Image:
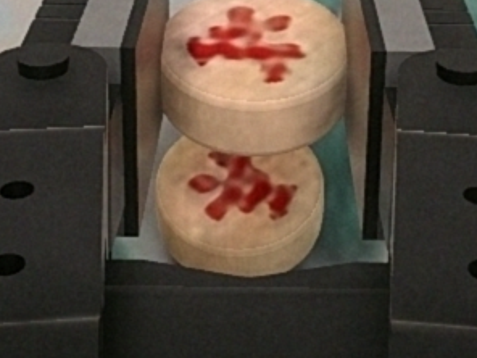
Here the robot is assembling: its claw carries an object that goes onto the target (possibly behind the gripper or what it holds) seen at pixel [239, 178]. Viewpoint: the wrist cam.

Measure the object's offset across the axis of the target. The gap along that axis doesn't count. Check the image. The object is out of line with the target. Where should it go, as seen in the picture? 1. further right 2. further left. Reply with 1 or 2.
2
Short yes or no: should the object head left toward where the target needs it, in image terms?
Yes
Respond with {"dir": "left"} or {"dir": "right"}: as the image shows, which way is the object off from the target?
{"dir": "right"}
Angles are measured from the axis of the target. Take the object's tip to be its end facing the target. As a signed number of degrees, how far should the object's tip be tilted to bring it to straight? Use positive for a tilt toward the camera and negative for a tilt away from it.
-9°
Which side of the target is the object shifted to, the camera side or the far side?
The camera side, 5.6 mm.
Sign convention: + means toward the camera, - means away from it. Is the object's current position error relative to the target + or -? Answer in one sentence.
The error is +.
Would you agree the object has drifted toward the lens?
Yes
